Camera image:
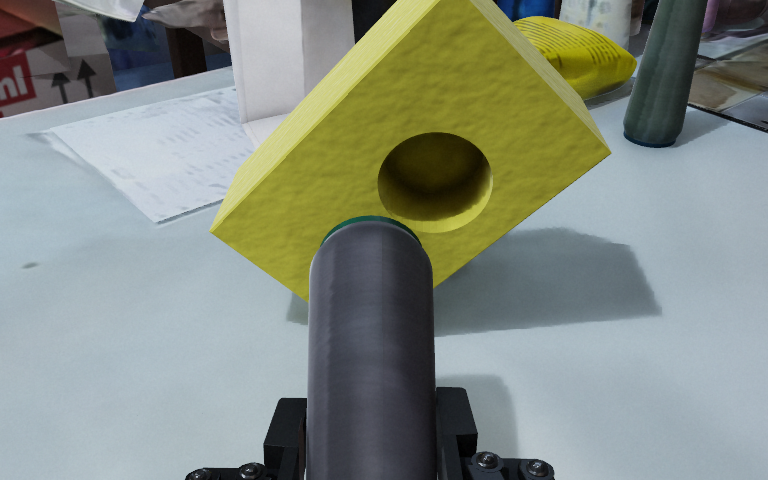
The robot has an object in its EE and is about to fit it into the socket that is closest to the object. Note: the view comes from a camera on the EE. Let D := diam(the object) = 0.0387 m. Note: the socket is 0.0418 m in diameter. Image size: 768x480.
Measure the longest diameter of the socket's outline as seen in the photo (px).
115 px
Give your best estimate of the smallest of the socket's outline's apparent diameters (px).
100 px
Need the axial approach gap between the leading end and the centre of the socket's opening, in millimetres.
36.0 mm
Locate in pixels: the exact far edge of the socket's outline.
(432, 232)
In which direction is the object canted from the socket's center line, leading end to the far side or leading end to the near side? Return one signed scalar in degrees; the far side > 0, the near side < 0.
-1
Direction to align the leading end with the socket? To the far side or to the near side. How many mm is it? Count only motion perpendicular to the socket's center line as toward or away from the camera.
Near side, 7.8 mm
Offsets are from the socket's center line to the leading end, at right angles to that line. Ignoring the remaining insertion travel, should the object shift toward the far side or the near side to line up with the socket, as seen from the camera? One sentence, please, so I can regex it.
It should shift toward the near side.
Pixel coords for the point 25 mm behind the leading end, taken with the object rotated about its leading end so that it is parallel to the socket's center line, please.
(366, 309)
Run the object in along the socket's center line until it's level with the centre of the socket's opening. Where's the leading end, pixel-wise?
(376, 202)
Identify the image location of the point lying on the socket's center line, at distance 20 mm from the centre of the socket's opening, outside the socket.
(436, 214)
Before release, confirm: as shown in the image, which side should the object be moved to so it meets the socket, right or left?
Right
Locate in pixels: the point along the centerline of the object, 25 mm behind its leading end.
(371, 311)
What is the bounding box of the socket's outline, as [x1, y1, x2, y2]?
[377, 132, 492, 232]
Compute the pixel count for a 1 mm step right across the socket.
2.8
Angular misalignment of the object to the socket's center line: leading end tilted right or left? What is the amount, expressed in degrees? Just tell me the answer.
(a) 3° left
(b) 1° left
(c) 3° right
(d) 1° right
a
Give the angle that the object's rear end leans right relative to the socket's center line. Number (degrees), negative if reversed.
3
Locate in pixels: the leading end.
(371, 259)
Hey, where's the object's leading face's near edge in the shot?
(370, 215)
